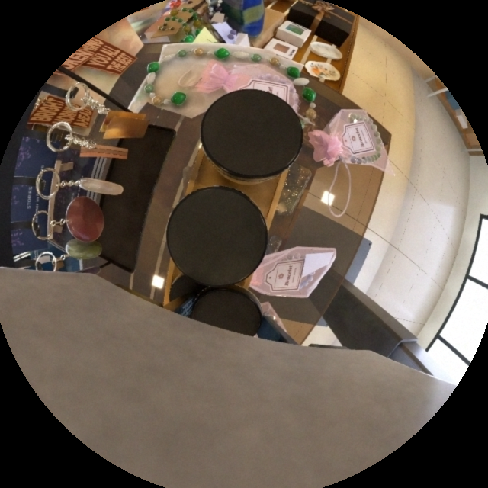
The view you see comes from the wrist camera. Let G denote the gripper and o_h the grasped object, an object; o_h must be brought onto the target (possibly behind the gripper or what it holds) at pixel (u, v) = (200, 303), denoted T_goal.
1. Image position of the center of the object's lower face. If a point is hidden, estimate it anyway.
(227, 314)
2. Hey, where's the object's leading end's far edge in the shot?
(221, 339)
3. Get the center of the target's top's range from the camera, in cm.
17.4 cm
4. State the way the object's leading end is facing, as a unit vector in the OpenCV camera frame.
[0.01, -0.20, 0.98]
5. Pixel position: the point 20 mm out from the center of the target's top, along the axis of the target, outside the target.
(197, 316)
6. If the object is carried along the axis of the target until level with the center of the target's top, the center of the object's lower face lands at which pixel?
(227, 311)
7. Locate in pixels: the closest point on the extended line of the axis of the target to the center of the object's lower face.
(200, 306)
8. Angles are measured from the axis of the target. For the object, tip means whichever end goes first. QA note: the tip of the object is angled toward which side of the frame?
Right
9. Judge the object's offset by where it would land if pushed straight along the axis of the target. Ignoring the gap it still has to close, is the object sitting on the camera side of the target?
No
